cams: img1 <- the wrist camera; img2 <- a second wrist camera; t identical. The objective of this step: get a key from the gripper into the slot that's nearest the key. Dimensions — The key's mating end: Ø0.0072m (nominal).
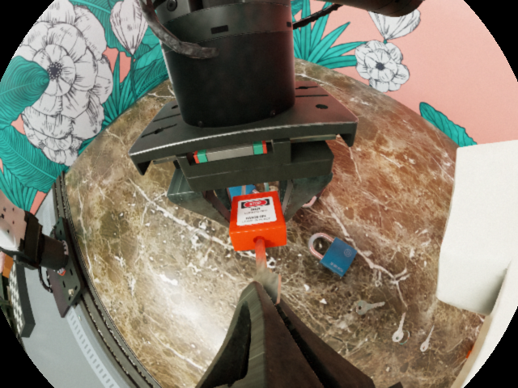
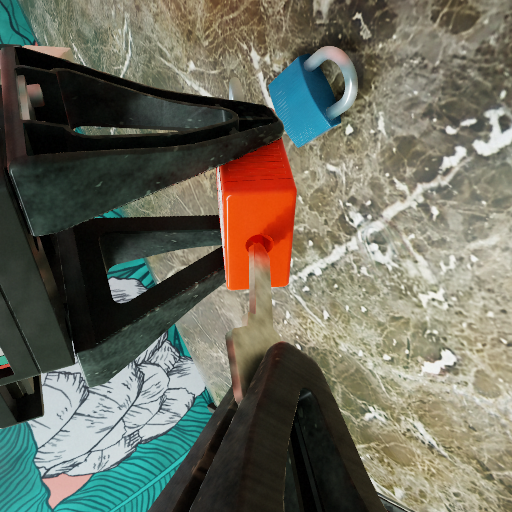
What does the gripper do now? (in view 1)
Swing the key's tail end 5.9 deg away from the camera, pivoting on its leading end. Then guide it straight in.
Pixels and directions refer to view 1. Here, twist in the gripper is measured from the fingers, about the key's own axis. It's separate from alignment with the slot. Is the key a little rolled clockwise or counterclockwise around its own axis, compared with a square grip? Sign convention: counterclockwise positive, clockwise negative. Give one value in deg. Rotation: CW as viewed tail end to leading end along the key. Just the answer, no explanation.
-8.2
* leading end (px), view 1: x=259, y=240
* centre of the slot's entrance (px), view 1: x=259, y=240
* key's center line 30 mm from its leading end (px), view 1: x=262, y=273
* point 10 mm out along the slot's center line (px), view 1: x=259, y=250
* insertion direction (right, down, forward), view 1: [-0.06, -0.54, 0.84]
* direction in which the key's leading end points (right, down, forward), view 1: [-0.06, -0.45, 0.89]
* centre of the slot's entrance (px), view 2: x=259, y=244
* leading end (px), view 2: x=259, y=246
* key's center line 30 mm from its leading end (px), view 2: x=261, y=326
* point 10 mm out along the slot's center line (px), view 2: x=263, y=269
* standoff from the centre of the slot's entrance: 0.7 mm
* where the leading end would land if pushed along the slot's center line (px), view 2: x=258, y=244
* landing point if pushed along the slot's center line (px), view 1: x=259, y=239
